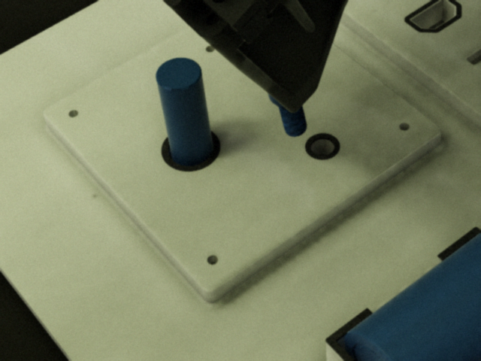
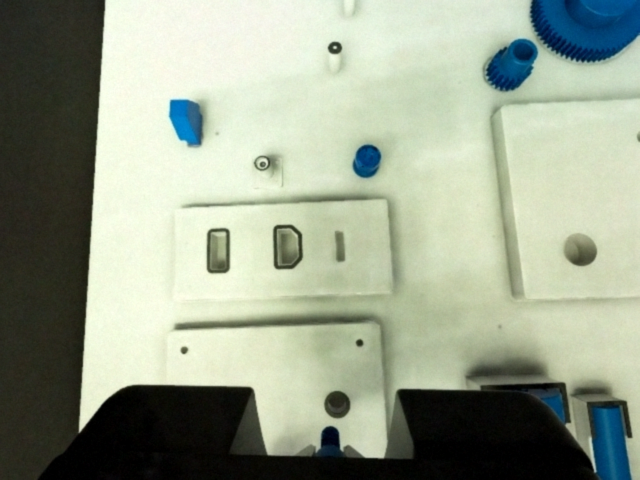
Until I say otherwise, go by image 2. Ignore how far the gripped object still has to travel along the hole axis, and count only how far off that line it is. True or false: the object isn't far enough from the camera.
False
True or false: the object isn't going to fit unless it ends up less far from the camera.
True
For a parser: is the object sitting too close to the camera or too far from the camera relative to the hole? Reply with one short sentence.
It is too far from the camera.
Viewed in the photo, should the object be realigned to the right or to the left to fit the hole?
Right
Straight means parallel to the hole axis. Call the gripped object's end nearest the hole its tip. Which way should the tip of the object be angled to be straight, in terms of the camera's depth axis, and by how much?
Away from the camera, 8°
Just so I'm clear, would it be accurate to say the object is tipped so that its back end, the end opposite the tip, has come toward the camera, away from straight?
No
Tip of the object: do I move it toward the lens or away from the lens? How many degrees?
Away from the lens, 8°
